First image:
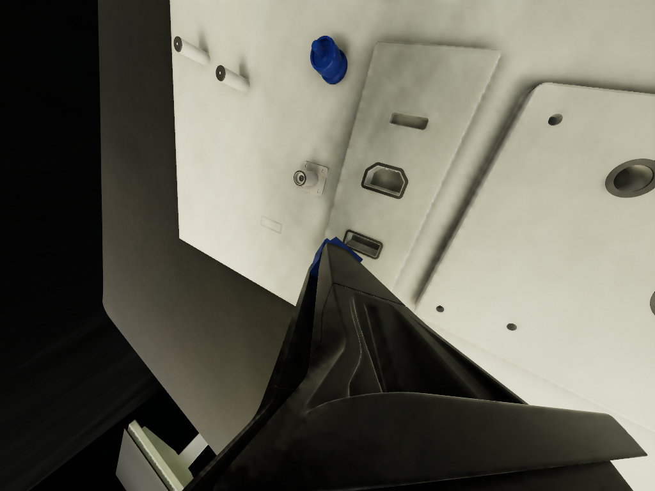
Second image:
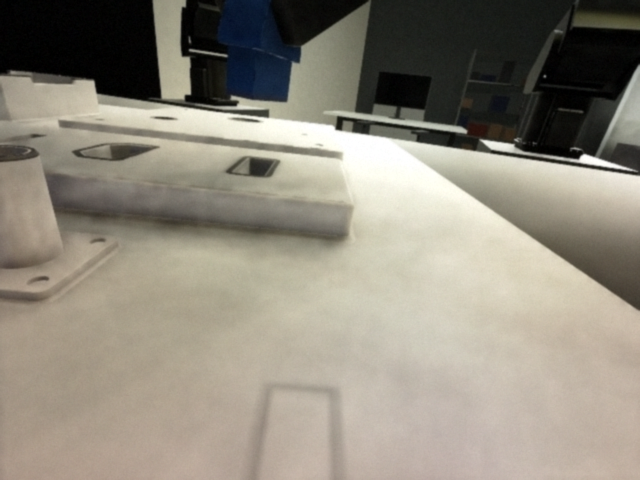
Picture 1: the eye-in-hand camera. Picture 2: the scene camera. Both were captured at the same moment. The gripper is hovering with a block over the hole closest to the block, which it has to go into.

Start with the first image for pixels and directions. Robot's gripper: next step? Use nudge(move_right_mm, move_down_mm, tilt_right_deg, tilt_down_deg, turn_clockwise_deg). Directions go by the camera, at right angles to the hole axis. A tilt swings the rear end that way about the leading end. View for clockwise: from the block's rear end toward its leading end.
nudge(3.4, -0.1, 1, -3, -18)
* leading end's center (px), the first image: [346, 252]
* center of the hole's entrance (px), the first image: [361, 244]
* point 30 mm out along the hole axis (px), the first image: [342, 261]
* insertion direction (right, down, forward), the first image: [0.43, -0.26, 0.86]
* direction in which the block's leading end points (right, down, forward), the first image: [0.46, -0.32, 0.83]
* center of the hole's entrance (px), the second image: [255, 165]
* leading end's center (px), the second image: [259, 98]
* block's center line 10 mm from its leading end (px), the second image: [263, 51]
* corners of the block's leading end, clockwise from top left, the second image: [225, 94], [264, 97], [287, 102], [252, 100]
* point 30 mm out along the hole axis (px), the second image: [259, 36]
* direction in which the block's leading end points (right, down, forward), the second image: [-0.17, 0.89, 0.42]
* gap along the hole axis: 17 mm
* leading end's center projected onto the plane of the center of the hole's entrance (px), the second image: [257, 168]
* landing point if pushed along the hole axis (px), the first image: [356, 243]
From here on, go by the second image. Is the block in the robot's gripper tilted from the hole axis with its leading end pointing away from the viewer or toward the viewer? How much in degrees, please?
1° away
